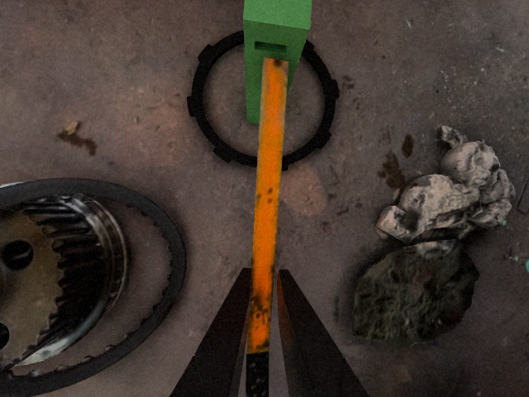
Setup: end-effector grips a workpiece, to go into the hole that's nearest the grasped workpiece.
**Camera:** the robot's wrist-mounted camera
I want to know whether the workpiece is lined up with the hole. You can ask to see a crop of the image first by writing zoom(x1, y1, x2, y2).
zoom(170, 0, 320, 150)
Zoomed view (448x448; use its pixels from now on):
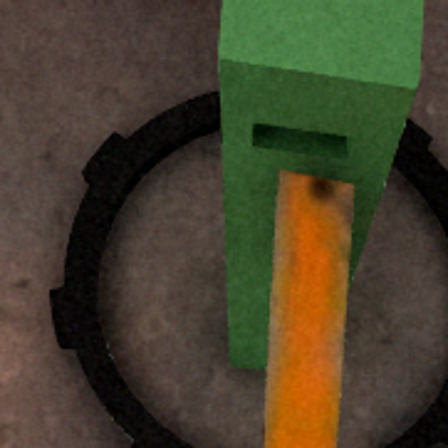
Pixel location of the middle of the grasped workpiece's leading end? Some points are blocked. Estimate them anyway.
(317, 178)
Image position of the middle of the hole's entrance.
(301, 141)
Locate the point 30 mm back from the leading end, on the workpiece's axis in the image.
(305, 387)
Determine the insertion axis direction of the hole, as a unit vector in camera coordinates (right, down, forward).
[0.07, -1.00, 0.05]
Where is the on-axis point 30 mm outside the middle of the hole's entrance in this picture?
(287, 348)
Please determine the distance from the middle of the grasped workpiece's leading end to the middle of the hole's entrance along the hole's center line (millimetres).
2.9 mm
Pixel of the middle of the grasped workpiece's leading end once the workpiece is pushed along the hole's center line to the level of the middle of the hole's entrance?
(318, 159)
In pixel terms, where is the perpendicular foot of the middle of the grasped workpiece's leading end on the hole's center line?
(300, 161)
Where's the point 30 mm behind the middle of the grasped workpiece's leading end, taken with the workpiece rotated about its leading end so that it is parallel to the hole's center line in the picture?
(303, 378)
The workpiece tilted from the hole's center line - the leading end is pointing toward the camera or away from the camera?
Toward
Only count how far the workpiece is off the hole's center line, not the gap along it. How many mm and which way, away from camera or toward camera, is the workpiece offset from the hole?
2.5 mm away from the camera.
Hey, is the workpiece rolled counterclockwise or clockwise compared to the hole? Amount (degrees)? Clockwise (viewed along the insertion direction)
Clockwise, 7.2°
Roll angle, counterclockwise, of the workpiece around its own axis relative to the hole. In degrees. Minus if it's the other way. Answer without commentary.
-7.2
